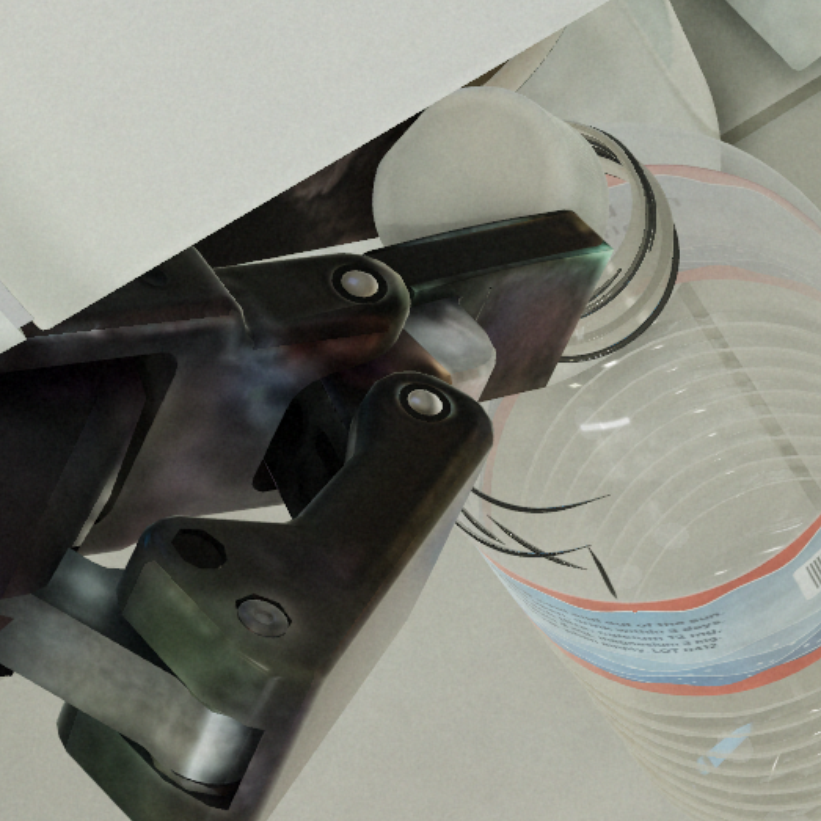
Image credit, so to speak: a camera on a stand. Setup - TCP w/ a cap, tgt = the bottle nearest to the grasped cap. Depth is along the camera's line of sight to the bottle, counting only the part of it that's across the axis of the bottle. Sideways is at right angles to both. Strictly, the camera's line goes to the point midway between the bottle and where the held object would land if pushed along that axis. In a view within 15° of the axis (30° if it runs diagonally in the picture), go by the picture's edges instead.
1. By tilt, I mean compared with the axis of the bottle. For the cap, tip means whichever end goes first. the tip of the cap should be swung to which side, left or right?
left
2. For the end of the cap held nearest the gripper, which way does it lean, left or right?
left
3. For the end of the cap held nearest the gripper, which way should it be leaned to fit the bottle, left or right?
right
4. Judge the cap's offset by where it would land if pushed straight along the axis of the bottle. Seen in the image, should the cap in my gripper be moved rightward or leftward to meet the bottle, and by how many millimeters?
Rightward, 3.8 mm
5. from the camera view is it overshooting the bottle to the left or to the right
to the left
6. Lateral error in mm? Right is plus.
-3.8 mm
